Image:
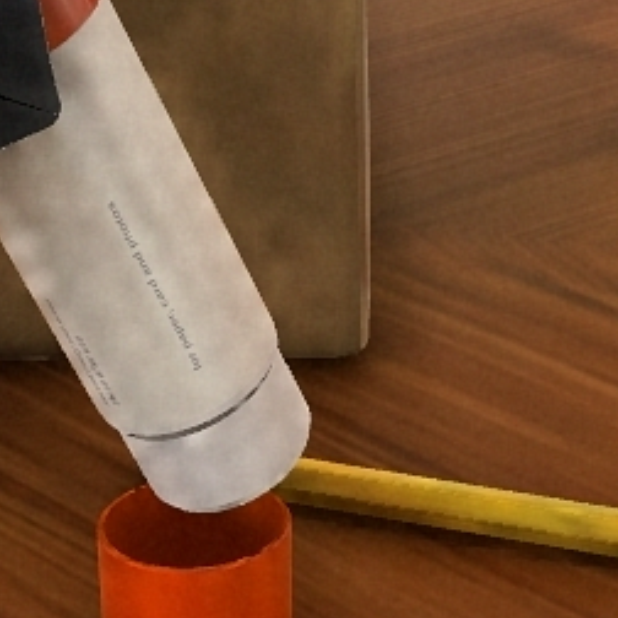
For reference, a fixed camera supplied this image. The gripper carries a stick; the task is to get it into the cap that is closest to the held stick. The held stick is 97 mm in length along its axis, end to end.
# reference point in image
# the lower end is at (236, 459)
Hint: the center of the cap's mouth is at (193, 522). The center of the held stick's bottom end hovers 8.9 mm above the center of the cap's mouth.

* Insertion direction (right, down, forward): [0.02, 0.91, 0.41]
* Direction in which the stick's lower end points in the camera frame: [0.37, 0.75, 0.54]
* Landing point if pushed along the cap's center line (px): (238, 513)

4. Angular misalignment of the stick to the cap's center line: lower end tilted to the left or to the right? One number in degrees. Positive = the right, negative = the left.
21

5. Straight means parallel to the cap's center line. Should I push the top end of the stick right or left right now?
Right

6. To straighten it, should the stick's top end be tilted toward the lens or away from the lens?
Away from the lens, 10 degrees.

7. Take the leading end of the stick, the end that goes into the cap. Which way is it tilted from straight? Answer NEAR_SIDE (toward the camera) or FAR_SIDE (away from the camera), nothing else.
FAR_SIDE
